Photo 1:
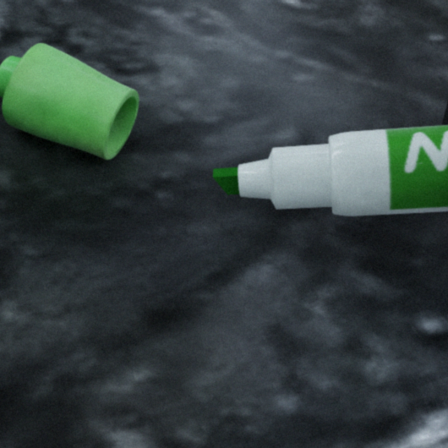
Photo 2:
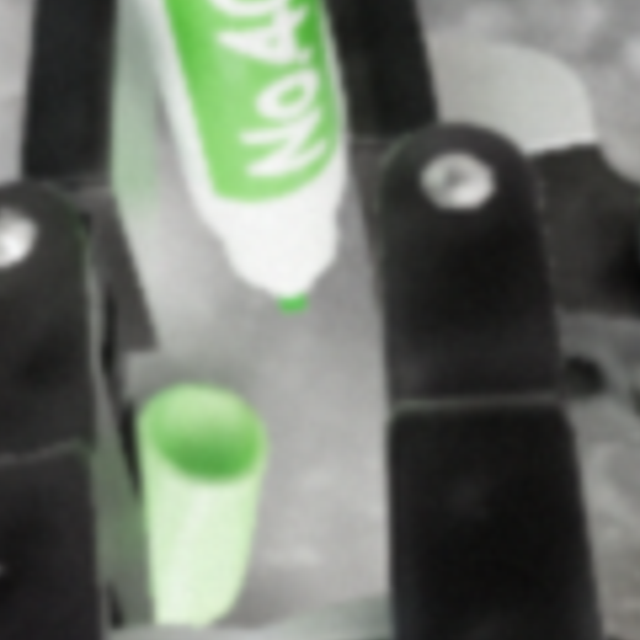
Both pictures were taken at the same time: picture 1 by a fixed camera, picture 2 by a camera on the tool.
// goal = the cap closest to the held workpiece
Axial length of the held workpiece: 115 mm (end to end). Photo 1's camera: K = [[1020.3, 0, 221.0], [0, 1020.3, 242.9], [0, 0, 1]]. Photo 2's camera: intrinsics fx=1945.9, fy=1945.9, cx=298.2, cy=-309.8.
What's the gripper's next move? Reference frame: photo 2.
Swing the held workpiece's back end 14.2° right and 23.1° farther from the camera, pivoting on its leading end. Shift the held workpiece 5.4 mm left. Then push it straight in.

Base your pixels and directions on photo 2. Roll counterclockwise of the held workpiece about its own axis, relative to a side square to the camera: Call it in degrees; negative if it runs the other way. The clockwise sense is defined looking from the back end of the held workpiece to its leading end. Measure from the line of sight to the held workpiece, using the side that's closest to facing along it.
-8.2
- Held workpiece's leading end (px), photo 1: x=213, y=178
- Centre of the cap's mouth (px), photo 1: x=122, y=125
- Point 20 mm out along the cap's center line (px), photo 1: x=208, y=162
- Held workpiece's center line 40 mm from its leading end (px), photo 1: x=417, y=166
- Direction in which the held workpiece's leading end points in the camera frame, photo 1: [-0.99, 0.05, 0.10]
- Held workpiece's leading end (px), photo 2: x=293, y=299
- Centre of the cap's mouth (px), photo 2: x=205, y=433
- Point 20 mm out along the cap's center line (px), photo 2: x=241, y=308
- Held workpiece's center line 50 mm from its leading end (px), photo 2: x=239, y=46
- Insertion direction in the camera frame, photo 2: [-0.23, 0.88, 0.42]
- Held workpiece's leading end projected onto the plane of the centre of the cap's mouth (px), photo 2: x=249, y=445
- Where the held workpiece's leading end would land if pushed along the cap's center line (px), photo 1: x=110, y=133
